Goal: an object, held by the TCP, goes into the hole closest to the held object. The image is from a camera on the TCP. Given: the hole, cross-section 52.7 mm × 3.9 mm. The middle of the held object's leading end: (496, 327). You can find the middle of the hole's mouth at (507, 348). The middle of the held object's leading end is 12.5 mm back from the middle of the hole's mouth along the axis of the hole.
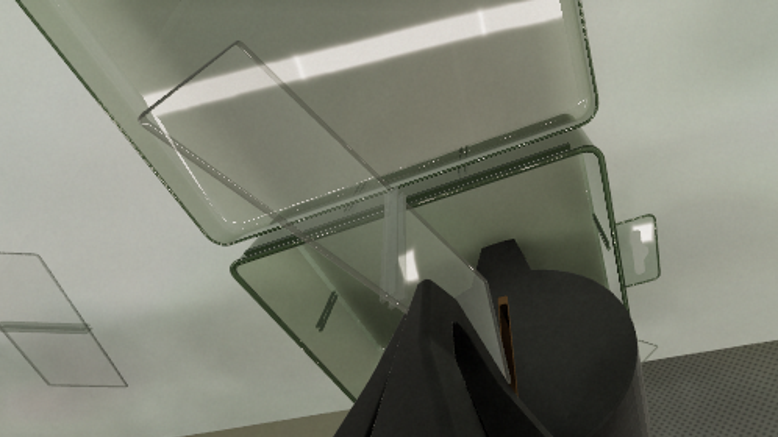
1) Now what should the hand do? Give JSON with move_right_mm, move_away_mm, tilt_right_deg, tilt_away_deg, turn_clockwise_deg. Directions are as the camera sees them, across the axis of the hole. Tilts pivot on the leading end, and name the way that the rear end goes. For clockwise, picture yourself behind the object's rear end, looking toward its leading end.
{"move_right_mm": 0.2, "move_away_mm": -0.1, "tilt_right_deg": 17, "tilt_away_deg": 5, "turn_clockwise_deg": 4}

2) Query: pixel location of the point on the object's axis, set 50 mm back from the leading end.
(404, 247)

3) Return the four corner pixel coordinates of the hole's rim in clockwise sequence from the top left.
(499, 305), (507, 303), (517, 404), (507, 407)

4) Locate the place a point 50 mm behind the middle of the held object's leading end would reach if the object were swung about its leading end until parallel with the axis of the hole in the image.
(443, 214)

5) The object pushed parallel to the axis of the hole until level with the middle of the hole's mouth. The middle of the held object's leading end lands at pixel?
(506, 348)
